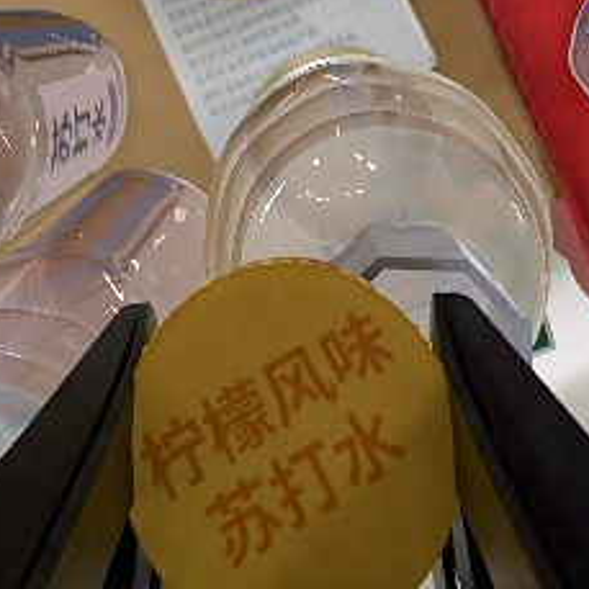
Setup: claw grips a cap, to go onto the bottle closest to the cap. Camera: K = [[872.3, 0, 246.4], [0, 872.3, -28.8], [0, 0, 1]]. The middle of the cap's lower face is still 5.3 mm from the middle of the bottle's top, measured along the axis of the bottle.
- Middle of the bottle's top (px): (422, 367)
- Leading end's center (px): (290, 411)
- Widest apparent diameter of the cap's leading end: 330 px
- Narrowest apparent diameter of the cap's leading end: 295 px
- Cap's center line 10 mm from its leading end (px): (289, 427)
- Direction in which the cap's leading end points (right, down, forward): [0.06, 0.33, 0.94]
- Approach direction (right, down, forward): [0.06, 0.05, 1.00]
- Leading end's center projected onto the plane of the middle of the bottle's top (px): (291, 390)
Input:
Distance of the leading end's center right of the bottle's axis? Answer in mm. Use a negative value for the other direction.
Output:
-14.9
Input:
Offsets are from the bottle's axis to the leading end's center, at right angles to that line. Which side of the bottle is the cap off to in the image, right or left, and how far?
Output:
Left, 14.9 mm
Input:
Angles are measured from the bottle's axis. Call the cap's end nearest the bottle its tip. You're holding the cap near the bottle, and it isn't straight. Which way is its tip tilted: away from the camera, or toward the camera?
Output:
away
